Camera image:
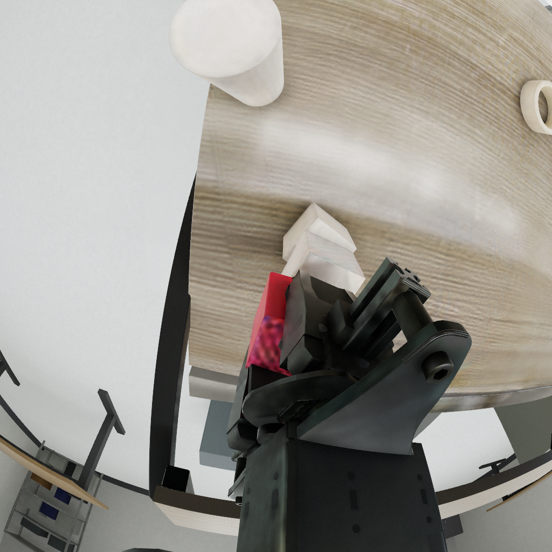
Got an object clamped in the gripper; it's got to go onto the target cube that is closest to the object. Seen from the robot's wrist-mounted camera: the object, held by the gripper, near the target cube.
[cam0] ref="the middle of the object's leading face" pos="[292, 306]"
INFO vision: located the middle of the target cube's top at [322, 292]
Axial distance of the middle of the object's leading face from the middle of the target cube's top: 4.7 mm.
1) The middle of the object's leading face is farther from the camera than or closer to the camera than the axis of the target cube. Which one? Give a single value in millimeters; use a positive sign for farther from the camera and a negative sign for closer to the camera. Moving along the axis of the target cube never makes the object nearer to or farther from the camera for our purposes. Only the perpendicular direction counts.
2.2

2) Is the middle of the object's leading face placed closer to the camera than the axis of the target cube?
No

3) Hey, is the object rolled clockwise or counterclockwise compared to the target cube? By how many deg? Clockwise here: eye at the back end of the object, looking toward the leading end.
Counterclockwise, 7 degrees

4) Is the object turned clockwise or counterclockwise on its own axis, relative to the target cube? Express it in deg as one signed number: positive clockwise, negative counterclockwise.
-7

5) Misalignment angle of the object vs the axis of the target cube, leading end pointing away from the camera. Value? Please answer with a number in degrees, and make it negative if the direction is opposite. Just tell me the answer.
0

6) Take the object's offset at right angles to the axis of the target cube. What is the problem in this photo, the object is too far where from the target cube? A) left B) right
A

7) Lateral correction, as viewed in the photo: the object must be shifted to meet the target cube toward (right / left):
Right

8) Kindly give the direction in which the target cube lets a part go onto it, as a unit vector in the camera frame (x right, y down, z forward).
[0.03, -0.50, 0.86]

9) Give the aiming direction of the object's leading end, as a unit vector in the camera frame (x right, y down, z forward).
[0.03, -0.50, 0.87]

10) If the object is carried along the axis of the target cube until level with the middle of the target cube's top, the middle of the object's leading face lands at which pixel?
[291, 300]
